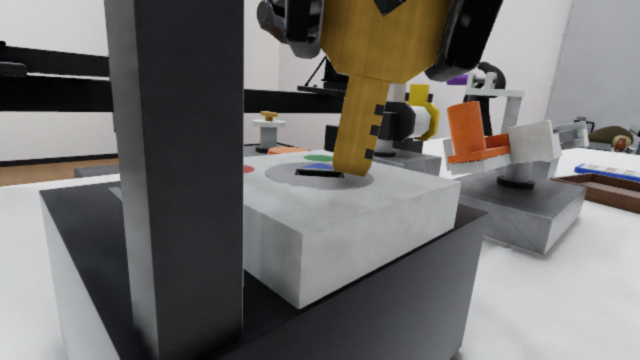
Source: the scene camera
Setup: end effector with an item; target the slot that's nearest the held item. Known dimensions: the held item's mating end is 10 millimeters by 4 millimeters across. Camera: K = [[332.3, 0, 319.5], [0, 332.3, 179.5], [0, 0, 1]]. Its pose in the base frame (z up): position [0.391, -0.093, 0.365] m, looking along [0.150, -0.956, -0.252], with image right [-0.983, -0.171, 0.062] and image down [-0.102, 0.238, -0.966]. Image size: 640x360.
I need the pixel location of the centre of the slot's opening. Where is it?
(319, 173)
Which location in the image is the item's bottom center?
(348, 173)
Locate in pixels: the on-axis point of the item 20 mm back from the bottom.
(365, 95)
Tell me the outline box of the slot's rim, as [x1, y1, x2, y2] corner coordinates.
[297, 169, 342, 177]
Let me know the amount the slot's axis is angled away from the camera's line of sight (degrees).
77°
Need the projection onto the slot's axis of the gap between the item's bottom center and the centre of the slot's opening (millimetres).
1.6 mm
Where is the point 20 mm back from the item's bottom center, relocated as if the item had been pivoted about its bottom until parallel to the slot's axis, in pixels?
(355, 94)
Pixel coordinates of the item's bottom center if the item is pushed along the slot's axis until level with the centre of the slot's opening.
(348, 179)
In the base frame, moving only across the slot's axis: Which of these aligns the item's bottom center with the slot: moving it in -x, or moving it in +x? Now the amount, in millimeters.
+x, 8.3 mm
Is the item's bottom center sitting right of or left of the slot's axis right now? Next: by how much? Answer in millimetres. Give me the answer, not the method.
right, 7.8 mm
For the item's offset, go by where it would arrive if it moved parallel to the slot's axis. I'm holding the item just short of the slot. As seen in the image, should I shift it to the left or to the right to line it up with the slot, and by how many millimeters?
To the left, 7.8 mm
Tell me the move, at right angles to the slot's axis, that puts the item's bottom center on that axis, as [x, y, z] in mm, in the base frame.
[8.3, -3.7, 0.0]
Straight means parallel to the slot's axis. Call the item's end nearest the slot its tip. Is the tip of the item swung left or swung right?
It's swung left.
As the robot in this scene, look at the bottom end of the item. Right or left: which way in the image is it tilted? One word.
left
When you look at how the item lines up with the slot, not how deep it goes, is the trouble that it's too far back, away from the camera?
No
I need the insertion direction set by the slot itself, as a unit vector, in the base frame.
[0.00, 0.00, -1.00]
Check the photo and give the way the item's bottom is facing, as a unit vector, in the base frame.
[0.12, 0.04, -0.99]
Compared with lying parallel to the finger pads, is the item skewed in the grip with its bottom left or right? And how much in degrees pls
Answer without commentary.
left, 2°
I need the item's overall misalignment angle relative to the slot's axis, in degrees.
7°
